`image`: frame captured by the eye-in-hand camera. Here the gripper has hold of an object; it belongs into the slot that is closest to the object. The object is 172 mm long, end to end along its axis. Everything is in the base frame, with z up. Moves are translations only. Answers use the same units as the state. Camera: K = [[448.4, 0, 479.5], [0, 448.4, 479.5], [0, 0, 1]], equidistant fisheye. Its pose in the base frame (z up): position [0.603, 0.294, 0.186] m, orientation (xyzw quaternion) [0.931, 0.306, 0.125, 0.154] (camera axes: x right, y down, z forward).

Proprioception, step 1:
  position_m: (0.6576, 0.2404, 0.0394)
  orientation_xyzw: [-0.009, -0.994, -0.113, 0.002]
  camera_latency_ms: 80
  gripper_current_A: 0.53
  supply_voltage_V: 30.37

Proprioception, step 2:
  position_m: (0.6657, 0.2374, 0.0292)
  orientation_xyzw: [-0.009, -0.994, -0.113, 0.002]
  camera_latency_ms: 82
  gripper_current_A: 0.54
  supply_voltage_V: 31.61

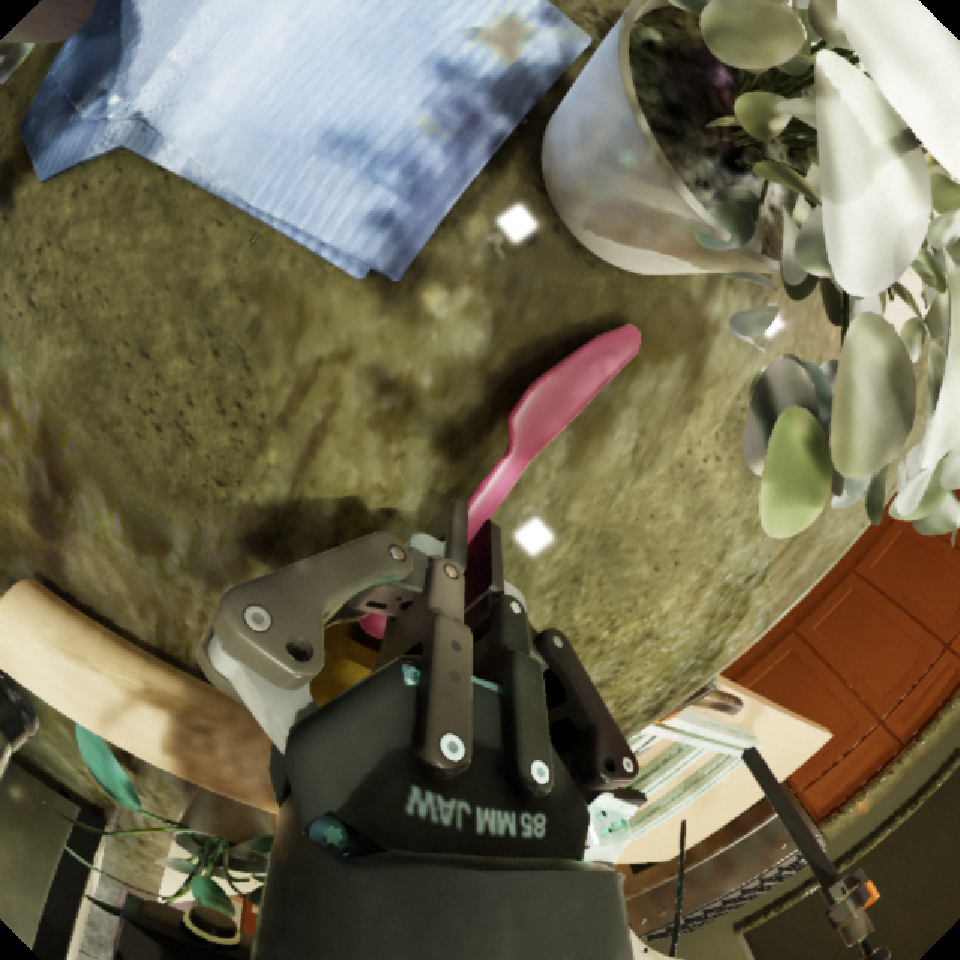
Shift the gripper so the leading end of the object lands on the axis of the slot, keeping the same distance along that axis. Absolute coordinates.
(0.6654, 0.2374, 0.0295)
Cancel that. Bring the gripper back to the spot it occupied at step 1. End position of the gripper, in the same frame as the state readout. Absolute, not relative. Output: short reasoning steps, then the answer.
Now at (0.6657, 0.2374, 0.0292)
Move by (-0.0081, 0.0030, 0.0102)
x: 0.6657 - 0.0081 = 0.6576
y: 0.2374 + 0.0030 = 0.2404
z: 0.0292 + 0.0102 = 0.0394
Answer: (0.6576, 0.2404, 0.0394)
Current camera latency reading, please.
82 ms
